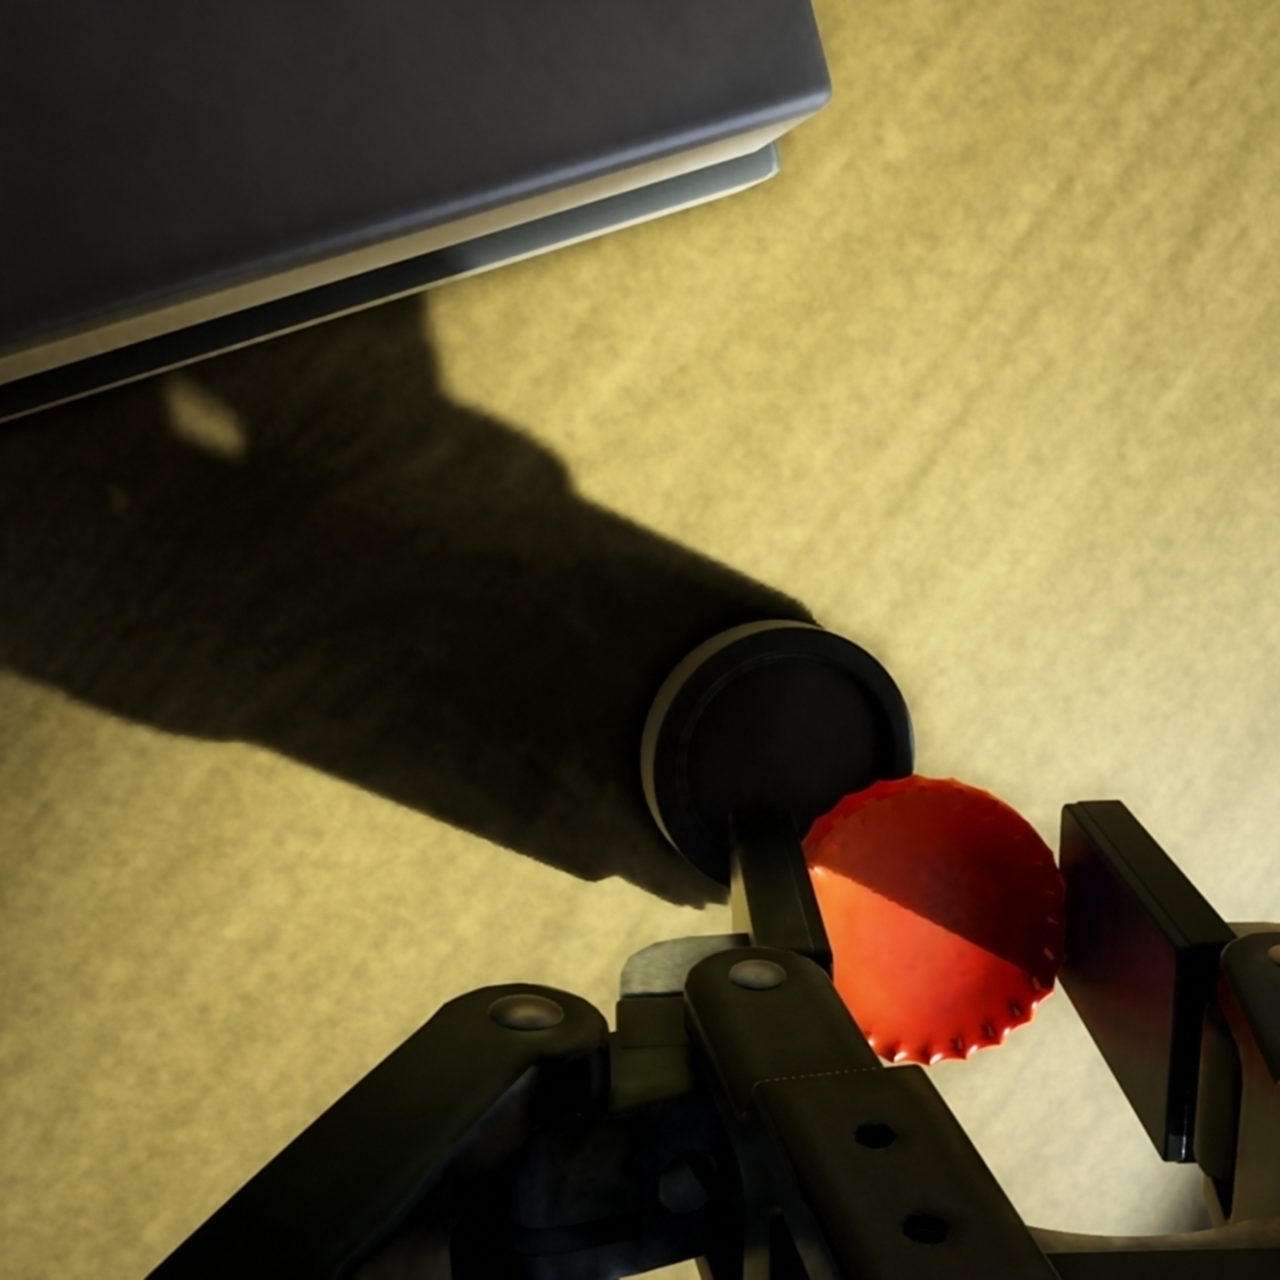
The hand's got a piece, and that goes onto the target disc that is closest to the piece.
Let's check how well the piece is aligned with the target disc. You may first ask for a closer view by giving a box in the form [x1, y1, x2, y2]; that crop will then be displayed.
[500, 530, 1250, 1280]
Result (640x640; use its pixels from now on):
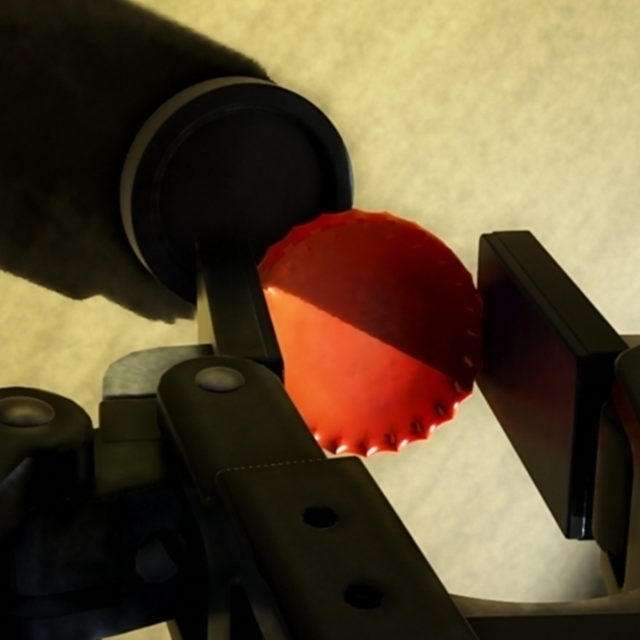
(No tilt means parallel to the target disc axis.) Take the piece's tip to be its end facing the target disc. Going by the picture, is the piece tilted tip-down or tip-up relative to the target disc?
tip-down
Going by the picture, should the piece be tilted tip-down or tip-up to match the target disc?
tip-up
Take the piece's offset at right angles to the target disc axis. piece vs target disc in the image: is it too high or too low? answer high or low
low
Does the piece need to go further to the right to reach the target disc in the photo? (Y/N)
N
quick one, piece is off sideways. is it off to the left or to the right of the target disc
to the right
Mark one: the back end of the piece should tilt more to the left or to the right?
right
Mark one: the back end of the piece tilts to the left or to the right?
left
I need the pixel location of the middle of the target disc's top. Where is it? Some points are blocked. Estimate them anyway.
[245, 200]
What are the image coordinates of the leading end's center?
[355, 325]
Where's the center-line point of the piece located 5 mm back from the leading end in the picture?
[362, 336]
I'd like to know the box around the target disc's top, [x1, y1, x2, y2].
[131, 83, 356, 313]
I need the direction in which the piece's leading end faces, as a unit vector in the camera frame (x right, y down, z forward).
[-0.02, -0.13, 0.99]
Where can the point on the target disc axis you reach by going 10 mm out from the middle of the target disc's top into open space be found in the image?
[272, 218]
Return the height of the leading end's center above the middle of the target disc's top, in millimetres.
8.5
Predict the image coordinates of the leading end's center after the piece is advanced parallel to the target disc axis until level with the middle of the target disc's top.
[329, 305]
